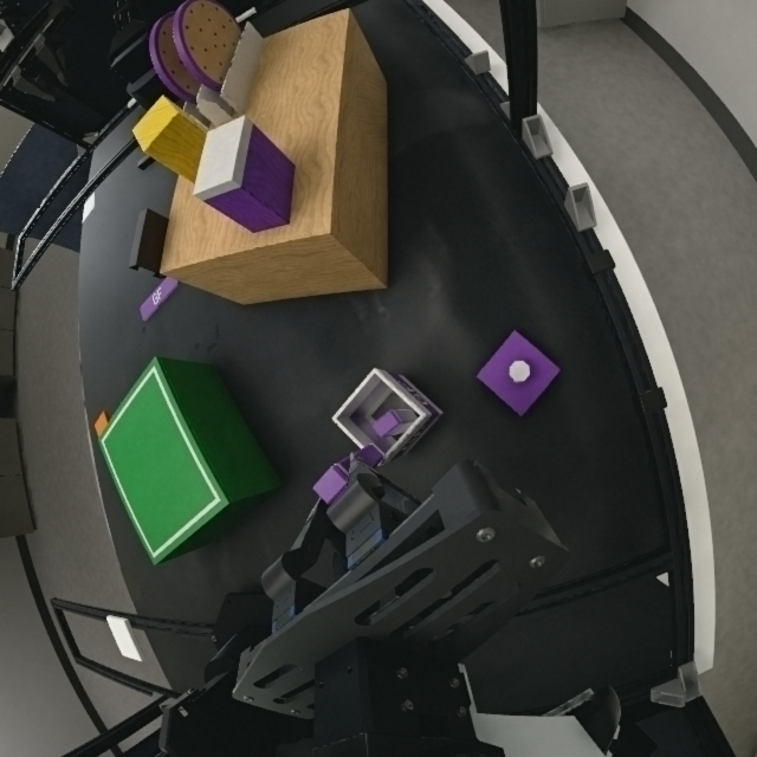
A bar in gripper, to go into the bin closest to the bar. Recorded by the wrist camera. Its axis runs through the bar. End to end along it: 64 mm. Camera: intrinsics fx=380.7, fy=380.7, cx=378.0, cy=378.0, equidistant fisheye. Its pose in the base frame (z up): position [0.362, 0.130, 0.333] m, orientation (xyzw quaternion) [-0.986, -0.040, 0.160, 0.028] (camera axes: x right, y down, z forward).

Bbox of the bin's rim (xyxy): [335, 372, 420, 461]
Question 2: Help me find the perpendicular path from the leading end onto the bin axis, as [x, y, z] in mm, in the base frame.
[-3.6, 26.7, 0.0]
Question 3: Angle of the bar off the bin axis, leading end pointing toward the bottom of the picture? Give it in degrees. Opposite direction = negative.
-6
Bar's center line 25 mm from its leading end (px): (357, 467)
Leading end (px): (371, 458)
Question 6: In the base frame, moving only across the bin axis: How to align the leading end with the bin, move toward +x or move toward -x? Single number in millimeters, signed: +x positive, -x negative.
-3.6
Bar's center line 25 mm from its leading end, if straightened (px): (357, 463)
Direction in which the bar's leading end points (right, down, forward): [0.31, -0.03, 0.95]
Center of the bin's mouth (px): (376, 417)
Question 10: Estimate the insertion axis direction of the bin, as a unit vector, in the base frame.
[0.00, 0.00, -1.00]
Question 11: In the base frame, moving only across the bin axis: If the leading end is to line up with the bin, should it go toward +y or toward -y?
+y
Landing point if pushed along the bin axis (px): (378, 455)
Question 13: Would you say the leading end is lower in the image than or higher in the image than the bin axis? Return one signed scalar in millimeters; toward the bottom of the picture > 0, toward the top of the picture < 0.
26.4
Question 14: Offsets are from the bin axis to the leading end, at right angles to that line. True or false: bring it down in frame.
False
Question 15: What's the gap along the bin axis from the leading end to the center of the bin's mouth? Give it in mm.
Can't tell exactly at this size: roughly 0 to 28 mm. A closer look would settle it.
